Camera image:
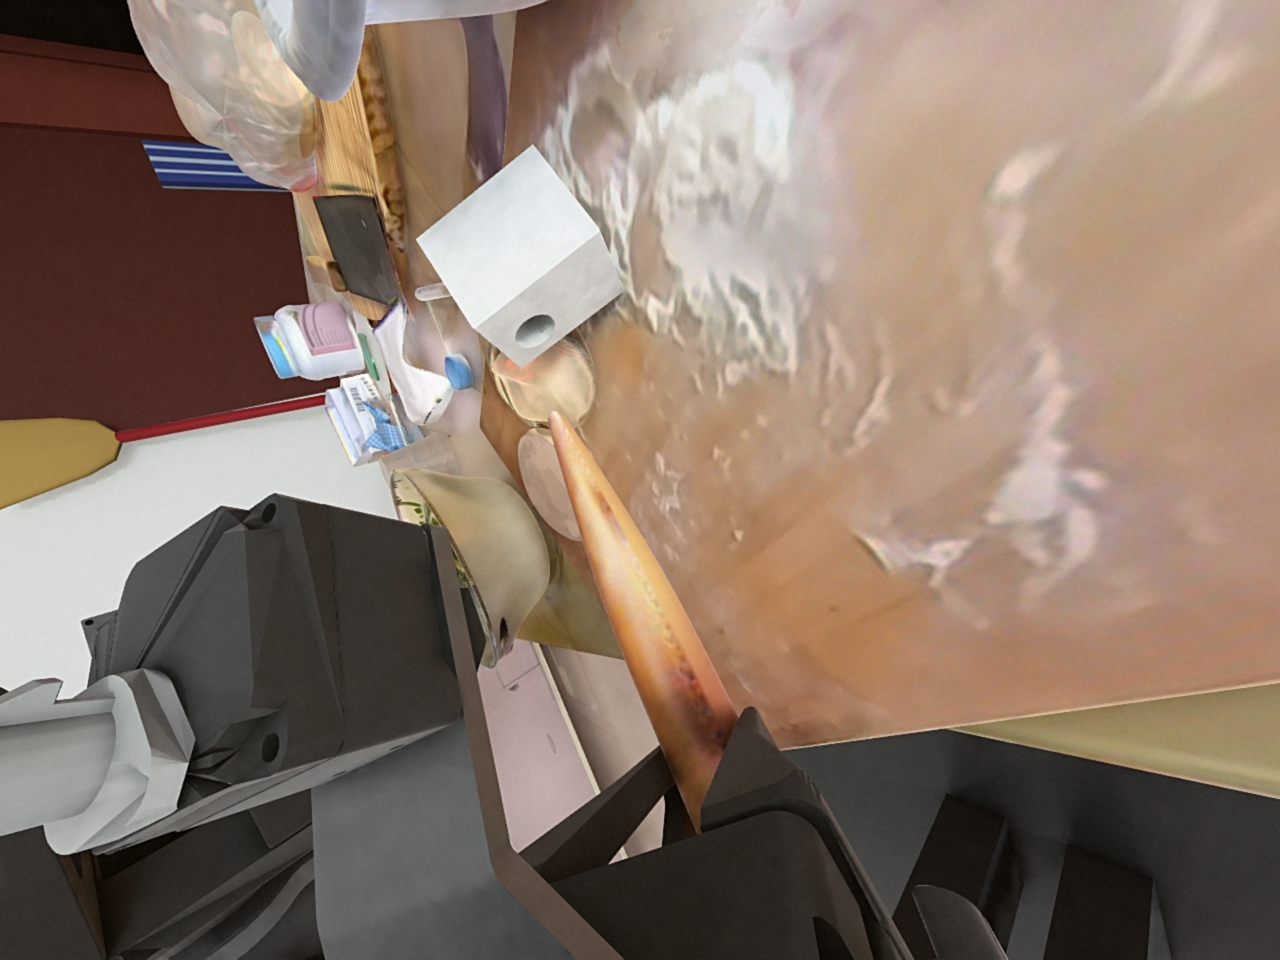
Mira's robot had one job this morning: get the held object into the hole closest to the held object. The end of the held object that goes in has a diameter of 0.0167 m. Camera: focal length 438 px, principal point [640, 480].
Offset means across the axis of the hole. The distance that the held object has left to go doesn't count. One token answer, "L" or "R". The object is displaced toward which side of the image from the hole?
L
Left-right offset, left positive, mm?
12 mm
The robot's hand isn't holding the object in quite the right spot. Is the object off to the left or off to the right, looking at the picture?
It's off to the left.
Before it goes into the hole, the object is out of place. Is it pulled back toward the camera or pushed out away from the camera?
Pulled back
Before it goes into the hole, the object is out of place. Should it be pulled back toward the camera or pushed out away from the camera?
Pushed out
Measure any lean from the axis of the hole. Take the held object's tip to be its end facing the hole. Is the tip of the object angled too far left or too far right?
Too far right
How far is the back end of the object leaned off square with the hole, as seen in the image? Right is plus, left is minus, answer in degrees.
-8°
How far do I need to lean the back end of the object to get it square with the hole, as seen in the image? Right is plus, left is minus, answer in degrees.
8°
